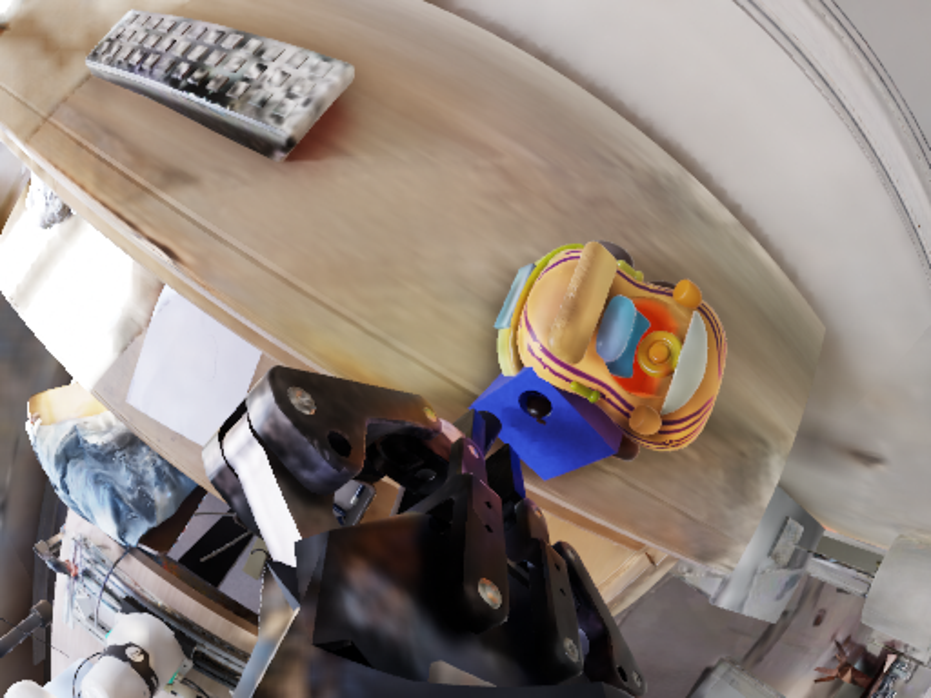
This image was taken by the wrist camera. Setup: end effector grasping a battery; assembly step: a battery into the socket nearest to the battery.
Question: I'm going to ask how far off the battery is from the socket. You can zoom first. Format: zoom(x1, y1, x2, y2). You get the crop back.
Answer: zoom(400, 330, 590, 520)
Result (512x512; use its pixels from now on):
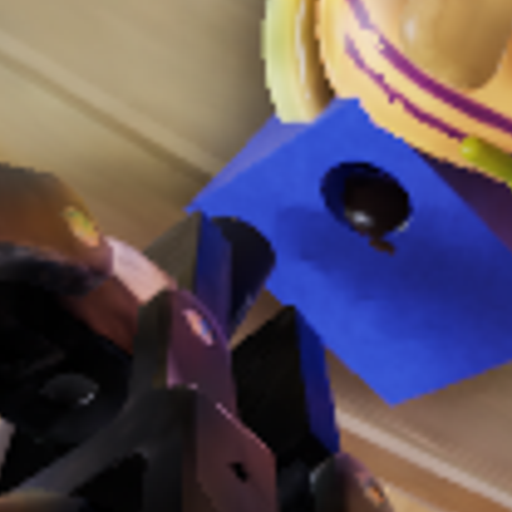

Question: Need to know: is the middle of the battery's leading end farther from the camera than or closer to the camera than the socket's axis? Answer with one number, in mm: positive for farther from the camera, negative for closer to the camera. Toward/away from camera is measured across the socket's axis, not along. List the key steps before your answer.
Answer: Leading end at (238, 247), socket at (365, 199)
Gap along the axis ≈ 11.8 mm
Pushed straight in, it lands at (267, 202)
Its miss has a component of 52.4 px farther from the camera
Scale that way ≈ 4.07 px/mm
Offset = 52.4 / 4.07 = 12.9 mm
Final answer: +12.9

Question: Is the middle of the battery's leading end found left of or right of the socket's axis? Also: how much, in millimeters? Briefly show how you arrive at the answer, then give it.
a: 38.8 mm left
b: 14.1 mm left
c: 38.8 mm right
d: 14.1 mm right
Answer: Leading end at (238, 247), socket at (365, 199)
Gap along the axis ≈ 11.8 mm
Pushed straight in, it lands at (267, 202)
Its miss has a component of 83.7 px left
Scale that way ≈ 5.93 px/mm
Offset = 83.7 / 5.93 = 14.1 mm
Final answer: b
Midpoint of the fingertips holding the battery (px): (209, 310)
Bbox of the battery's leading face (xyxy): [200, 214, 277, 278]
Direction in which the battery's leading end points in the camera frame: [0.46, -0.53, 0.71]
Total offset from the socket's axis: 19.1 mm
